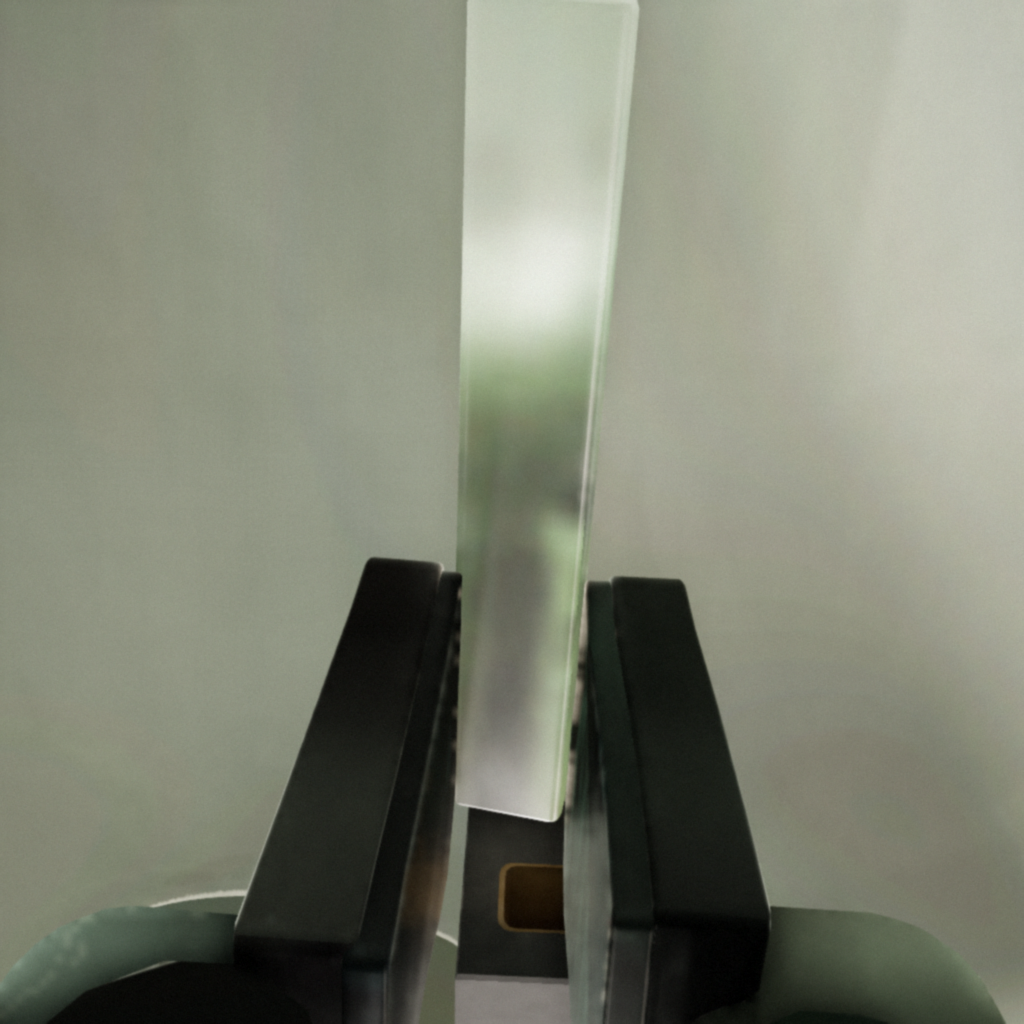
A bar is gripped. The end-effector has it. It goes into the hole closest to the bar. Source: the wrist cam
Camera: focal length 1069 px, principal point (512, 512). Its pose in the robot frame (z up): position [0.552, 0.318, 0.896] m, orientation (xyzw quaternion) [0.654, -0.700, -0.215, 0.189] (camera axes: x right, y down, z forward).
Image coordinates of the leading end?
(509, 795)
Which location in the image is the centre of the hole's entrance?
(564, 898)
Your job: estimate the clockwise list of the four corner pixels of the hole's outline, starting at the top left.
(505, 865), (622, 870), (627, 933), (502, 927)
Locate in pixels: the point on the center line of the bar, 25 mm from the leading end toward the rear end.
(524, 538)
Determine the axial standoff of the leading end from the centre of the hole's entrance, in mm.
12.9 mm
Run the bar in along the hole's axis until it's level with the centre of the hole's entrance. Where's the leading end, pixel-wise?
(505, 893)
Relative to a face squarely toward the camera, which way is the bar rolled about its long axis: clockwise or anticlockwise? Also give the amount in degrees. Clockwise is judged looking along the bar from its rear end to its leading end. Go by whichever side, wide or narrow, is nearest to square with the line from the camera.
Clockwise, 10°
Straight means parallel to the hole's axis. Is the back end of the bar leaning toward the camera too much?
No
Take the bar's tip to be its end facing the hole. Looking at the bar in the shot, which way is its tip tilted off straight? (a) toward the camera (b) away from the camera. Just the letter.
a
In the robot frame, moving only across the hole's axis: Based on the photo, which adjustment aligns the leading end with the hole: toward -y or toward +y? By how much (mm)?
-y, 5.3 mm
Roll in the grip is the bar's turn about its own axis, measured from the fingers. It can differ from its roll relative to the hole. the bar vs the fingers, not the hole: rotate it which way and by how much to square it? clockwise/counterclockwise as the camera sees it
counterclockwise, 11°
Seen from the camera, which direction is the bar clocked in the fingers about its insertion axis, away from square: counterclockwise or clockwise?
clockwise
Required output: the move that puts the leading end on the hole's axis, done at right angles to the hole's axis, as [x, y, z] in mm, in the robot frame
[-0.6, -5.3, 0.3]
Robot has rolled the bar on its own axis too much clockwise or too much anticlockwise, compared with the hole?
clockwise
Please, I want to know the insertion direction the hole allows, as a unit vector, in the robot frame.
[-0.99, 0.11, 0.00]
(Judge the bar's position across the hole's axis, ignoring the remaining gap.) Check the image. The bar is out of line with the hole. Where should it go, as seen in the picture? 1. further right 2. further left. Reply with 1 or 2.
1
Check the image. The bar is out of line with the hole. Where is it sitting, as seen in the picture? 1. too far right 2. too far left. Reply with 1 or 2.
2
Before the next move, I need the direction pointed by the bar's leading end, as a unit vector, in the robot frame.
[-0.99, 0.11, 0.07]
